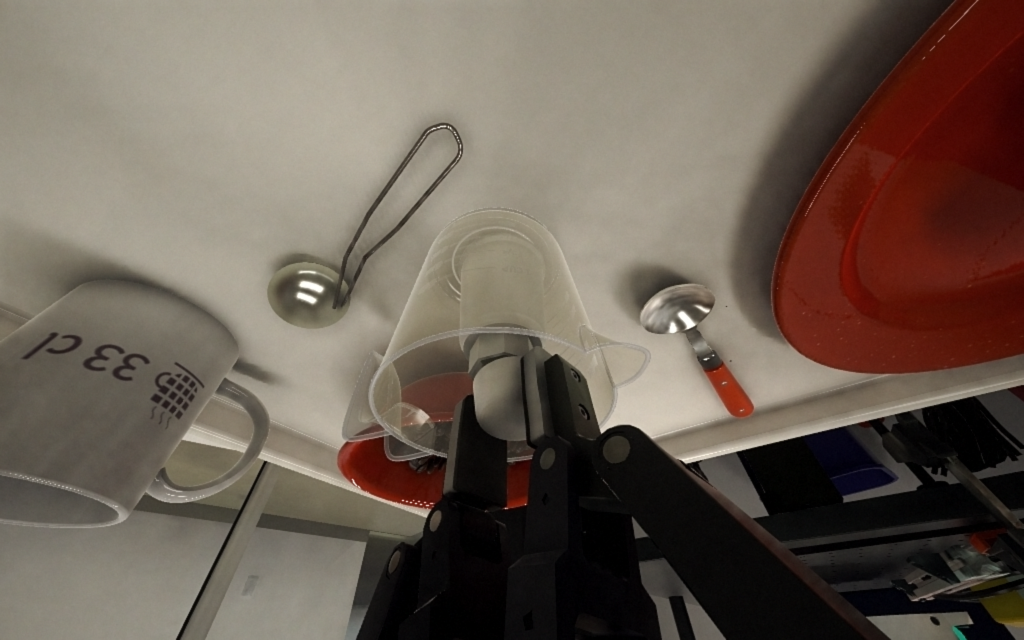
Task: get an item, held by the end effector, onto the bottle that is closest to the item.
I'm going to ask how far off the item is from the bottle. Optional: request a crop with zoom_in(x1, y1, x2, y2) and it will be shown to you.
zoom_in(440, 310, 590, 460)
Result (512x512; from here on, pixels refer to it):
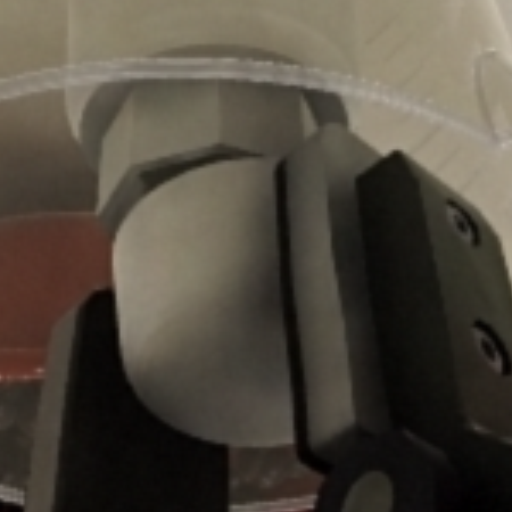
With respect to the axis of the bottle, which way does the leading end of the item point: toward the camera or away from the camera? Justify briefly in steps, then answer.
Leading end at [255, 260]
10 mm back along its center line: [260, 333]
If it were straight, that would be at [258, 339]
The difference has a component of 5.9 px toward the camera
At about 4.92 px/mm, that's 5.9 / 4.92 = 1.2 mm
Its rear end leans asin(1.2 / 10) = 7° that way, so its leading end points away from the camera
So: Away
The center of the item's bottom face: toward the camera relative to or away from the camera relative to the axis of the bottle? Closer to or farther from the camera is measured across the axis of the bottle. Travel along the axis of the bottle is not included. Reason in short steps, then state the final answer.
Leading end at [255, 260], bottle at [215, 219]
Gap along the axis ≈ 2.7 mm
Pushed straight on, it lands at [255, 240]
Its miss has a component of 22.3 px away from the camera
Scale that way ≈ 5.2 px/mm
Offset = 22.3 / 5.2 = 4.3 mm
So: Away
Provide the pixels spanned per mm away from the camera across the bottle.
5.3
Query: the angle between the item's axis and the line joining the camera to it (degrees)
49°
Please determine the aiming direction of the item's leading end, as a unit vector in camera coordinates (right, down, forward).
[-0.04, -0.61, 0.79]
